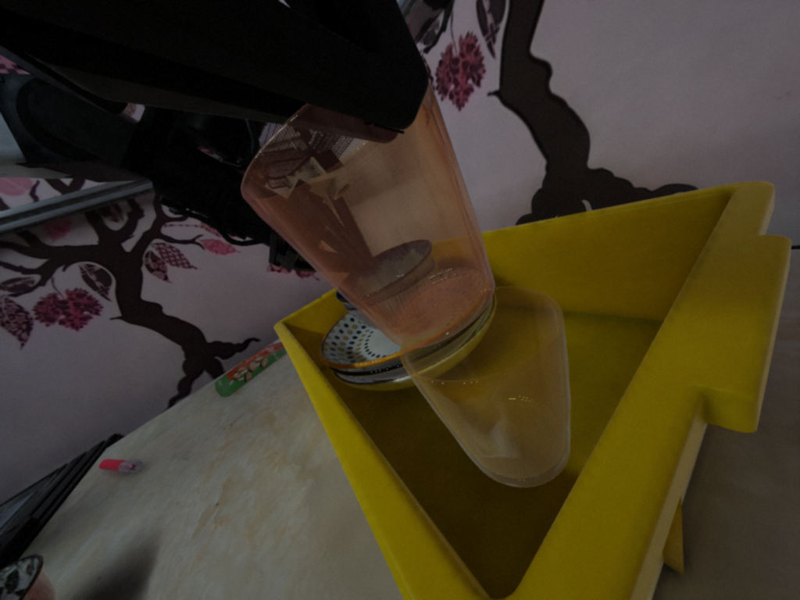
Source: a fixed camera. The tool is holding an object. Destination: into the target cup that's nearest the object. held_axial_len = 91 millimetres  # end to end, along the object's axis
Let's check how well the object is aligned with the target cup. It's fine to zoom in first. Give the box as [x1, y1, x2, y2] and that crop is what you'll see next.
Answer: [310, 30, 700, 420]
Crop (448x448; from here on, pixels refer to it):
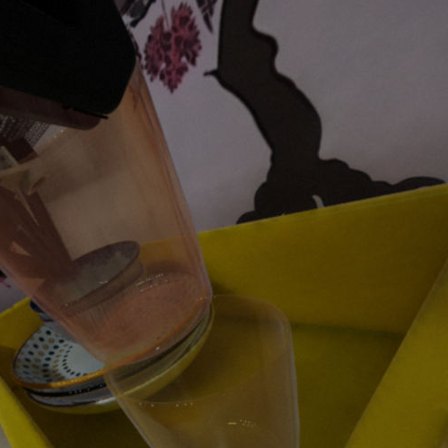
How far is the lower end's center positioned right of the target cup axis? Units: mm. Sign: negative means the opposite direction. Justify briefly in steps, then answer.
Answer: Lower end at x=148, y=318, target cup at x=184, y=338
Gap along the axis ≈ 14.9 mm
Pushed straight in, it lands at x=159, y=343
Its miss has a component of 24.9 px left
Scale that way ≈ 2.12 px/mm
Offset = 24.9 / 2.12 = 11.7 mm
So: -11.7
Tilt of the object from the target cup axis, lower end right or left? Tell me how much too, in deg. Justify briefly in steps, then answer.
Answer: Lower end at x=148, y=318
50 mm back along its center line: x=89, y=226
If it were straight, that would be at x=104, y=216
The difference has a component of 17.4 px left
At about 2.44 px/mm, that's 17.4 / 2.44 = 7.1 mm
Its top leans asin(7.1 / 50) = 8° that way, so its lower end points right
So: Right, 8°
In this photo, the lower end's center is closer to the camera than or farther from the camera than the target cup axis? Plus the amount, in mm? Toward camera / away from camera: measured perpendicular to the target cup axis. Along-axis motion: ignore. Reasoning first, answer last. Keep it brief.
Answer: Lower end at x=148, y=318, target cup at x=184, y=338
Gap along the axis ≈ 14.9 mm
Pushed straight in, it lands at x=159, y=343
Its miss has a component of 4.0 px farther from the camera
Scale that way ≈ 1.07 px/mm
Offset = 4.0 / 1.07 = 3.7 mm
So: Farther, 3.7 mm
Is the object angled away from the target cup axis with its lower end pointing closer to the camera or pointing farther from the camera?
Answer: Farther
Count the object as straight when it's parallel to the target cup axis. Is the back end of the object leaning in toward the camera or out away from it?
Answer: toward
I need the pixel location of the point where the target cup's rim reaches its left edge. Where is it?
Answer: x=106, y=367
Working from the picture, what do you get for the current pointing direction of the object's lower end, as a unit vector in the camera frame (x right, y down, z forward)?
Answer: [0.54, 0.76, 0.35]
